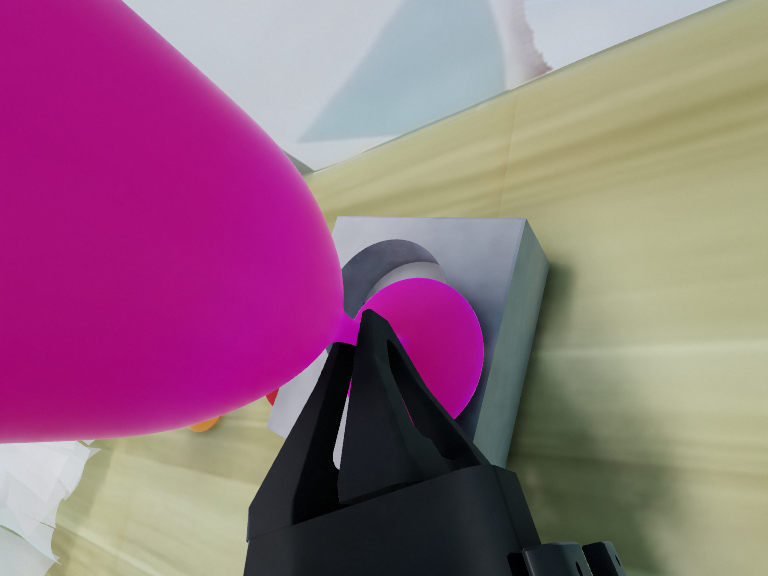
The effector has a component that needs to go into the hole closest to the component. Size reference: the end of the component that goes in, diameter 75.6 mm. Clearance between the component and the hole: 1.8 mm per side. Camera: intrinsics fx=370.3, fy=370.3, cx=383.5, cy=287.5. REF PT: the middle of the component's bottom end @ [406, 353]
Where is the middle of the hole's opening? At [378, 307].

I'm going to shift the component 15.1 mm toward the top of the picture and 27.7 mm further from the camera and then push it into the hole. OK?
Yes. It's already straight, so go ahead.
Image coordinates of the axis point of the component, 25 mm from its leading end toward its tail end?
[377, 342]
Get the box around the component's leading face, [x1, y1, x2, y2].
[344, 279, 484, 437]
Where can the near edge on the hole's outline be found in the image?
[440, 332]
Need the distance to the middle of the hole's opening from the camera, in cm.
19.7 cm
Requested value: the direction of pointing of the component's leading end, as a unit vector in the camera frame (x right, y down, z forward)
[0.54, 0.32, 0.78]
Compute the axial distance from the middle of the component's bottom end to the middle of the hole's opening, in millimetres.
1.2 mm
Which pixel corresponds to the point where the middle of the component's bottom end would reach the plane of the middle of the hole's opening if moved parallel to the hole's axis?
[408, 353]
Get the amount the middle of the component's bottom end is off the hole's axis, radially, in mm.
31.6 mm
